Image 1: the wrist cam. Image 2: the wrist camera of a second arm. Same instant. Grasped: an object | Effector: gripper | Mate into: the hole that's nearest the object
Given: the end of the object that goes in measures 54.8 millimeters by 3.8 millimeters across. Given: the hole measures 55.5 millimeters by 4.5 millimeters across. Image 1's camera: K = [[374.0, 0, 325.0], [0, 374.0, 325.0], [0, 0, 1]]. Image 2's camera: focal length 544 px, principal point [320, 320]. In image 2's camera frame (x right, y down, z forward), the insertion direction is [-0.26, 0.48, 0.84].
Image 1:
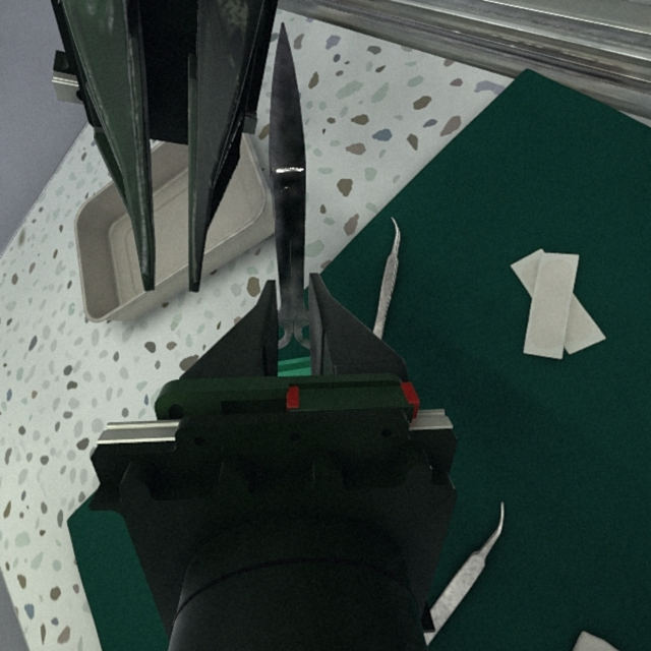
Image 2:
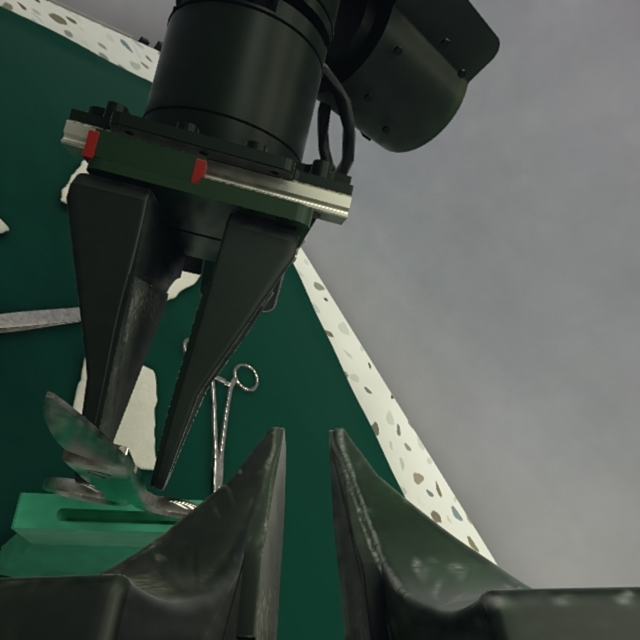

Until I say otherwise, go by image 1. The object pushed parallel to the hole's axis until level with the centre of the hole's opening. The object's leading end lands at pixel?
[295, 367]
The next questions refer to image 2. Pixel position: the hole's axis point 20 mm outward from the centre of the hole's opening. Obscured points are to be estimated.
[134, 506]
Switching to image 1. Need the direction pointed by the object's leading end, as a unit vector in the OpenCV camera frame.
[-0.04, 0.66, 0.75]
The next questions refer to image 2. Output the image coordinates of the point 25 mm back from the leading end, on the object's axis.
[129, 497]
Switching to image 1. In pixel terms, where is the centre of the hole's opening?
[295, 366]
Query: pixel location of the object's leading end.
[294, 349]
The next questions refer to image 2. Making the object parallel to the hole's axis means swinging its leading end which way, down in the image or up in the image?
down
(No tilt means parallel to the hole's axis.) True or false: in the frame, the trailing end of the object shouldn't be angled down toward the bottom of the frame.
True
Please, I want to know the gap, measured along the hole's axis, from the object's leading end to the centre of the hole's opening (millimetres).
20.5
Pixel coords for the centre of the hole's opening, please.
[136, 517]
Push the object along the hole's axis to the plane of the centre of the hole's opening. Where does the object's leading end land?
[137, 515]
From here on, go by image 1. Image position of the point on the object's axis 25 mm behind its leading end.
[292, 318]
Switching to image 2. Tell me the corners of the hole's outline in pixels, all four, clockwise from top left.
[57, 507], [212, 513], [211, 526], [54, 521]
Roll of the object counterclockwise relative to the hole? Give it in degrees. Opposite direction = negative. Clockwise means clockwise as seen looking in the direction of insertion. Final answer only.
-8
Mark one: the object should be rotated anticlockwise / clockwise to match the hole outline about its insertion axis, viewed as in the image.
anticlockwise
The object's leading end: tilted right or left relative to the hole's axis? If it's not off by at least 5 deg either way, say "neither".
neither
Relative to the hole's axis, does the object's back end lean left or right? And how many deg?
1 deg left
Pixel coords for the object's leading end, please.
[135, 504]
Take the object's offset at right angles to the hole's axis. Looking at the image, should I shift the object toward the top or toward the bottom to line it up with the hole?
Shift it toward the bottom of the image.
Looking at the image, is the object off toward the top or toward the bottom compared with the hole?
It's off toward the top of the image.
